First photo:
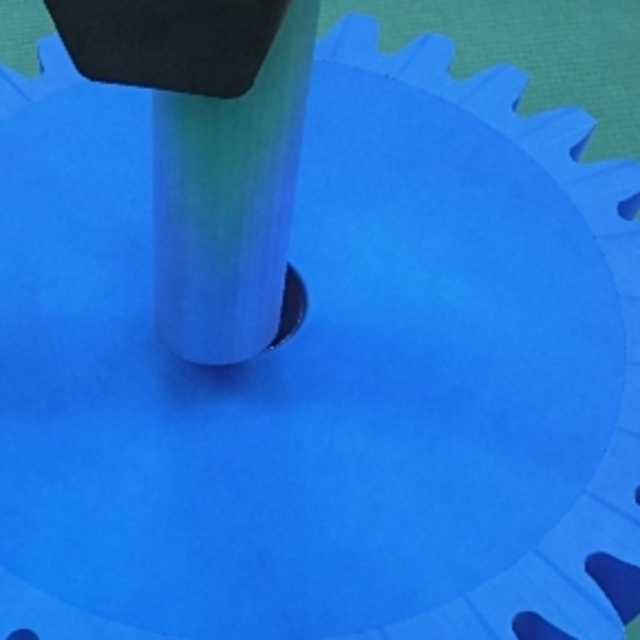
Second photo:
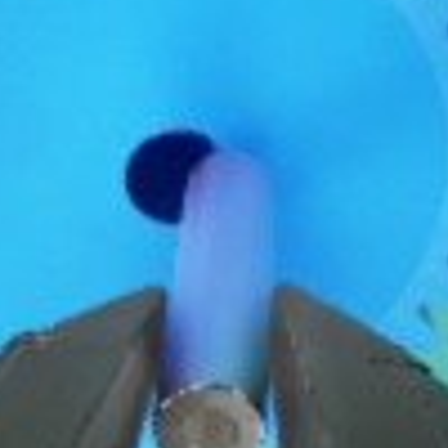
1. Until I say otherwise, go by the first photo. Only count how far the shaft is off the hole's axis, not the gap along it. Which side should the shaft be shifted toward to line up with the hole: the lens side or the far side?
the far side
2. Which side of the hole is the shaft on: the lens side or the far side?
the lens side
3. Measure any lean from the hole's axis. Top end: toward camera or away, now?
away
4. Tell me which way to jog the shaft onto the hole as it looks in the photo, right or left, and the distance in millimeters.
Right, 2 millimeters
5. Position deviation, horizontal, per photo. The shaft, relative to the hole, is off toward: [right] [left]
Left
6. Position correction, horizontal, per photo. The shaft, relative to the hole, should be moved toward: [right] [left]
Right
